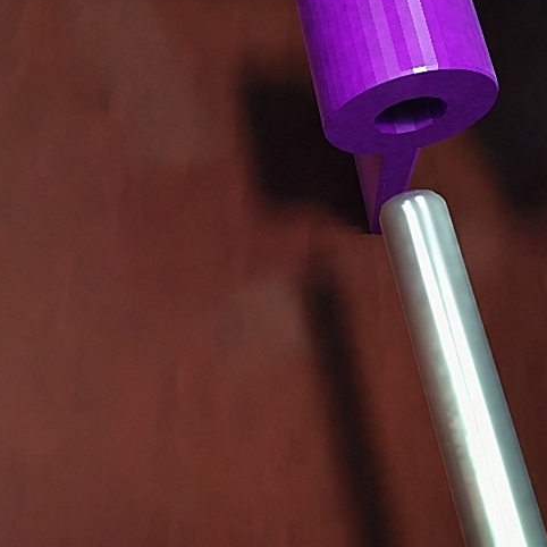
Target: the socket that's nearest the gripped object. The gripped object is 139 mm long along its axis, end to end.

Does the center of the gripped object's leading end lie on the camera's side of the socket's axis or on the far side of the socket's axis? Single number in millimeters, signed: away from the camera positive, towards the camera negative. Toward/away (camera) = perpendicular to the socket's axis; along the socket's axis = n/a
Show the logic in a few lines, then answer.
Leading end at [407, 196], socket at [410, 115]
Gap along the axis ≈ 11.7 mm
Pushed straight in, it lands at [390, 128]
Its miss has a component of 6.5 px away from the camera
Scale that way ≈ 2.77 px/mm
Offset = 6.5 / 2.77 = 2.3 mm
So: 2.3

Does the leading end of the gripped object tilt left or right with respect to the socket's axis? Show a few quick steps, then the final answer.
Leading end at [407, 196]
30 mm back along its center line: [464, 397]
If it were straight, that would be at [457, 398]
The difference has a component of 6.8 px right
At about 7.65 px/mm, that's 6.8 / 7.65 = 0.9 mm
Its back end leans asin(0.9 / 30) = 2° that way, so its leading end points left
So: left

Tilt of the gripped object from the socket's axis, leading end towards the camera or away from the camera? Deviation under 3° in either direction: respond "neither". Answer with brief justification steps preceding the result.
If it were straight, the gripped object would be seen about 70° from end-on
It's seen about 69° from end-on
Its back end leans 70 - 69 = 1° towards the camera, so its leading end points away from the camera
So: neither

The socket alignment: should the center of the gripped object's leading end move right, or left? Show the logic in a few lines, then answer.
Leading end at [407, 196], socket at [410, 115]
Gap along the axis ≈ 11.7 mm
Pushed straight in, it lands at [390, 128]
Its miss has a component of 22.2 px left
Scale that way ≈ 6.76 px/mm
Offset = 22.2 / 6.76 = 3.3 mm
So: right
